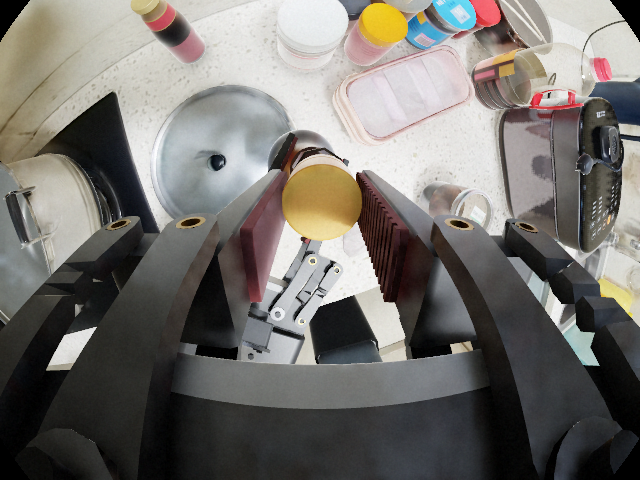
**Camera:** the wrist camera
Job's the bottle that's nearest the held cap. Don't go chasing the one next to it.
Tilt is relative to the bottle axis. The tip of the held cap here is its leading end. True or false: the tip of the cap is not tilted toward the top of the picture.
False
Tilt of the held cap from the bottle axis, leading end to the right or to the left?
right
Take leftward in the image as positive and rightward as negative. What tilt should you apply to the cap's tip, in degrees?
8°
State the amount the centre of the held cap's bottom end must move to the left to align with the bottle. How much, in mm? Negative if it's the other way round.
0.0
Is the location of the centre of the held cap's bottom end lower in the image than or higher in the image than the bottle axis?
lower
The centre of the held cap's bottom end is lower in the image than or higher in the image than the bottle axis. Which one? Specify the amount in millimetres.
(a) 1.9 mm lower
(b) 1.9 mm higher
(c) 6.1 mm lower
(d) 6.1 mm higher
c
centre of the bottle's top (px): (319, 172)
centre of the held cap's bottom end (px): (321, 185)
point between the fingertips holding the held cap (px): (321, 193)
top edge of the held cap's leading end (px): (321, 154)
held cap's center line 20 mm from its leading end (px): (321, 196)
